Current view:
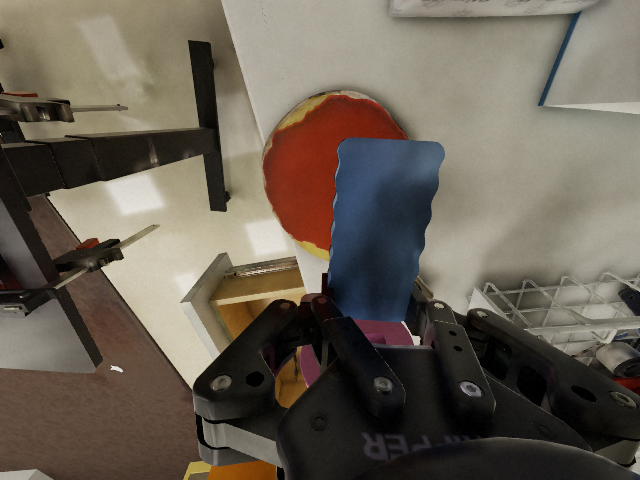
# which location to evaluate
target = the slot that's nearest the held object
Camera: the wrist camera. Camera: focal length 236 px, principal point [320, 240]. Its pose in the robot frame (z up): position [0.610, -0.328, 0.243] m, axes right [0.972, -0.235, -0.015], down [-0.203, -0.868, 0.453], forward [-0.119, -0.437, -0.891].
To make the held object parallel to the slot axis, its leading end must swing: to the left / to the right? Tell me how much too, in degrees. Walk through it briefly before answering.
Leading end at [364, 310]
50 mm back along its center line: [373, 241]
If it were straight, that would be at [350, 247]
The difference has a component of 24.5 px to the right
At about 1.7 px/mm, that's 24.5 / 1.7 = 14.4 mm
Its back end leans asin(14.4 / 50) = 17° that way, so its leading end points to the left
Answer: right, 17 deg

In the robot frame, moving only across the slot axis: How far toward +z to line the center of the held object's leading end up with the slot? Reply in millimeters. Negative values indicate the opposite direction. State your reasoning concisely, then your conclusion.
Move to the right ≈ -13.4 mm, along [1.00, 0.00, -0.05]
Move further from the camera ≈ 21.8 mm, along [-0.05, 0.00, -1.00]
z: -13.4 × -0.05 + 21.8 × -1.0 = -21.1 mm
Answer: -21.1

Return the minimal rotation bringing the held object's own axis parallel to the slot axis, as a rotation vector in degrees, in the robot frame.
[6, 0, 16]

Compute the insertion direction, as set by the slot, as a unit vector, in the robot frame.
[0.00, -1.00, 0.00]

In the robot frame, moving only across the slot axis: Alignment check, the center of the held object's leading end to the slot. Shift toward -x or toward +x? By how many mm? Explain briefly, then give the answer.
Move to the right ≈ -13.4 mm, along [1.00, 0.00, -0.05]
Move further from the camera ≈ 21.8 mm, along [-0.05, 0.00, -1.00]
x: -13.4 × 1.0 + 21.8 × -0.05 = -14.5 mm
Answer: -x, 14.5 mm

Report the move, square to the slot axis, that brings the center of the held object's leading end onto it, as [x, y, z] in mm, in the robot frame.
[-14.6, 0.0, -21.1]

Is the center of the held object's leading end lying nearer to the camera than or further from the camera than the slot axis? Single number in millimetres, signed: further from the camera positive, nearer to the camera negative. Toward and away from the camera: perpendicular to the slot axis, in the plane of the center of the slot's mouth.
-21.8

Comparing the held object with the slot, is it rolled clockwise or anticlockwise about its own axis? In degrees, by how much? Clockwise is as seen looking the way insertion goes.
anticlockwise, 1 deg

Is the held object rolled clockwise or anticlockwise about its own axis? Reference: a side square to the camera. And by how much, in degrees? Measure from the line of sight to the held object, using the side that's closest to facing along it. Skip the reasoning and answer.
anticlockwise, 12 deg

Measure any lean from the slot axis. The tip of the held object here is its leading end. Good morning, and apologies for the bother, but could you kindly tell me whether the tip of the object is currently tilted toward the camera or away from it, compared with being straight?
Toward

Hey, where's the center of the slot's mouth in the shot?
[354, 346]

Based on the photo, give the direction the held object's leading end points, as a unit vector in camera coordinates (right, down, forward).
[-0.05, 0.93, 0.36]

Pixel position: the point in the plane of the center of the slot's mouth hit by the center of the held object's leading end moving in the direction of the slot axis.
[375, 367]
